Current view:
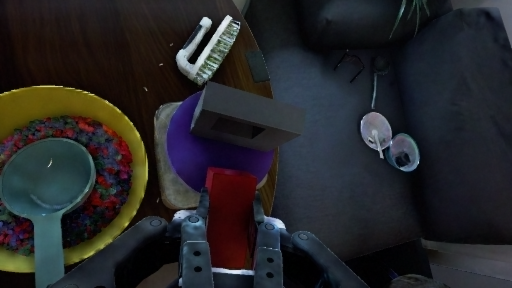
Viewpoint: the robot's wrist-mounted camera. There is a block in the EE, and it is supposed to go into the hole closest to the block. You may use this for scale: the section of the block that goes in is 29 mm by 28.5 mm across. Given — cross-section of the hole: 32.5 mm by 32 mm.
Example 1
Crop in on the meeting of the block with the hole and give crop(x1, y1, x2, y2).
crop(120, 38, 370, 288)
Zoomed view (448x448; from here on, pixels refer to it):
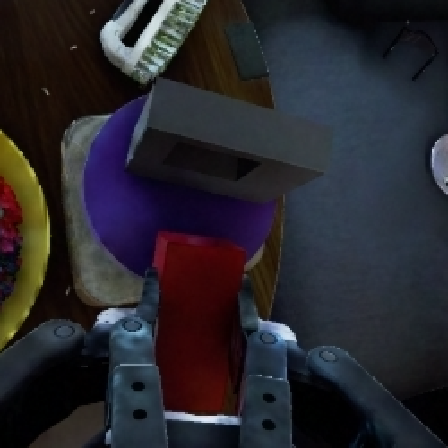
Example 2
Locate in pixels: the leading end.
[200, 240]
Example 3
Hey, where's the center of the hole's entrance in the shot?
[209, 163]
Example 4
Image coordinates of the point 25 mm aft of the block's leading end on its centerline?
[190, 305]
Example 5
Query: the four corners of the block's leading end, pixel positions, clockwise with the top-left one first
[157, 230], [227, 238], [247, 250], [167, 241]
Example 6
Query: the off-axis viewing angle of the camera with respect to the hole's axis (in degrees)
73
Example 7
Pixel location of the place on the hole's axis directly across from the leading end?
[196, 239]
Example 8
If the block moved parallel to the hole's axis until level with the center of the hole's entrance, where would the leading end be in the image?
[213, 164]
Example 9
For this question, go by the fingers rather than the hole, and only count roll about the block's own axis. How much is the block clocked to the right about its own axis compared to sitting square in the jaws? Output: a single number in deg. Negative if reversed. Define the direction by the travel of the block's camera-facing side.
9
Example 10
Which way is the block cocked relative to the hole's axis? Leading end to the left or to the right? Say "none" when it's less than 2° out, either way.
none
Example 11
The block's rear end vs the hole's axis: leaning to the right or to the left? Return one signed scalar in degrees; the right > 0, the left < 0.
1
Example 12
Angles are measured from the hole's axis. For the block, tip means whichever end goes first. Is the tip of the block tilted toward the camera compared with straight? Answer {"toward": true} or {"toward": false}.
{"toward": true}
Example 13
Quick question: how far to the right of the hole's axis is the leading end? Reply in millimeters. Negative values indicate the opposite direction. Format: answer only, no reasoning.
1.7
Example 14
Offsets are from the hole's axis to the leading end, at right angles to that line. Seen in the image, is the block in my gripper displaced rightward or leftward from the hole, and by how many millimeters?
Rightward, 1.7 mm
